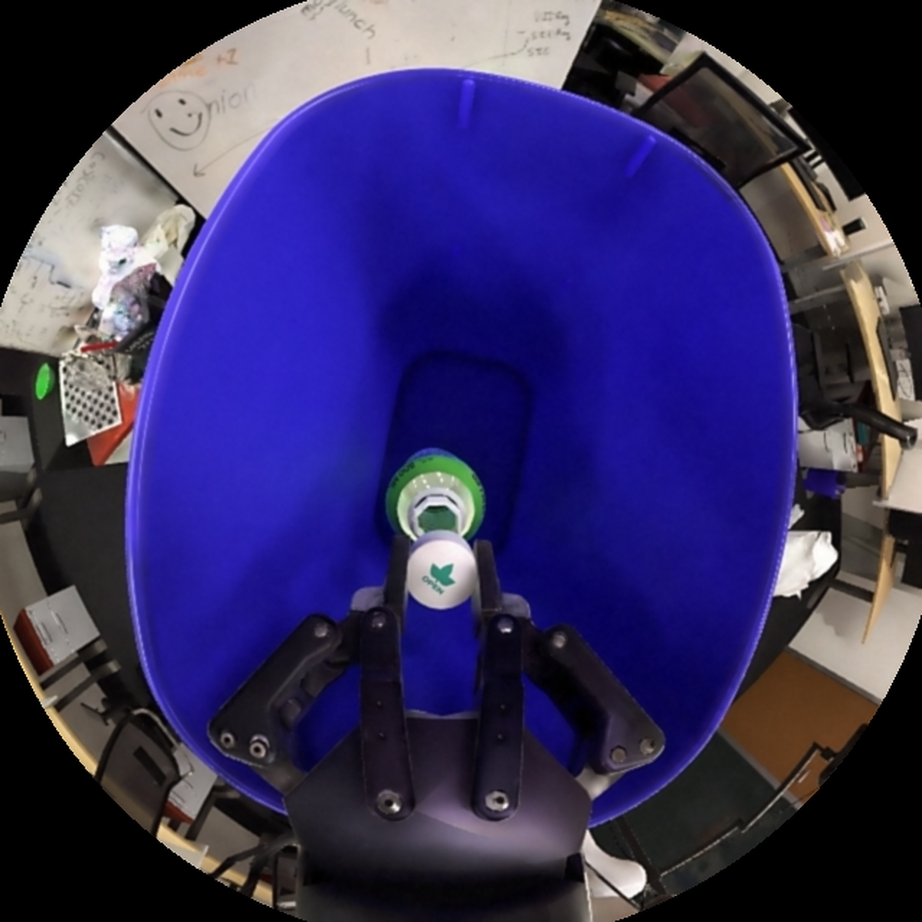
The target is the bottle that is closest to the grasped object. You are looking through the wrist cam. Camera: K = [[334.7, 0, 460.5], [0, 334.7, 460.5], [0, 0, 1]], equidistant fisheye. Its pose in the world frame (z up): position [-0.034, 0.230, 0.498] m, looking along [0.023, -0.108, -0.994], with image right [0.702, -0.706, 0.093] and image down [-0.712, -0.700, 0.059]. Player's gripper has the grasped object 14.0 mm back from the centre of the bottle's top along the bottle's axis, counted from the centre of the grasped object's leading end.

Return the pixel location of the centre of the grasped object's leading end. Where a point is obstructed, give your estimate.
(440, 561)
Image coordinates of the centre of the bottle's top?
(437, 525)
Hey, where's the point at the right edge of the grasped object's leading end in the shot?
(472, 558)
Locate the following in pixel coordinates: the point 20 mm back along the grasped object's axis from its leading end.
(441, 575)
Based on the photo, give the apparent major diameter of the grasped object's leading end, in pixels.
65 px
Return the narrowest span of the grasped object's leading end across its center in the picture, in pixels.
62 px
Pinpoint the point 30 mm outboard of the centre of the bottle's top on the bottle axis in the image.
(439, 544)
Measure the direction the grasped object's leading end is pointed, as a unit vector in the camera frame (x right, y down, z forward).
[-0.08, 0.02, 1.00]
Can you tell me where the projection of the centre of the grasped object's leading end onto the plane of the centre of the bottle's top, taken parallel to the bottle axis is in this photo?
(439, 551)
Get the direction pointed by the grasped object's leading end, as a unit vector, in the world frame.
[-0.05, -0.06, -1.00]
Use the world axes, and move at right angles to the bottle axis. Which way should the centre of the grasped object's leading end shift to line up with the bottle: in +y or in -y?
+y
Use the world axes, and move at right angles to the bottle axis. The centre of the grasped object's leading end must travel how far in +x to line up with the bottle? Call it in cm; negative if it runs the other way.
+0.9
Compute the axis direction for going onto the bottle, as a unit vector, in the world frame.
[0.00, 0.00, -1.00]
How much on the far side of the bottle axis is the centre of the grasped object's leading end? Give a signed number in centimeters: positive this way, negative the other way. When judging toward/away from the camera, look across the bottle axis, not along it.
+1.4
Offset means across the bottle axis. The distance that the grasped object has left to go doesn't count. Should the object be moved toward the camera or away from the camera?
toward the camera
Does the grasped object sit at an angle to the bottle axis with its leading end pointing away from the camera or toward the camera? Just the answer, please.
Away
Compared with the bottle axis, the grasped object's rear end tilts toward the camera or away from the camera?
Toward
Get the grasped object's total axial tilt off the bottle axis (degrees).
4.7 deg
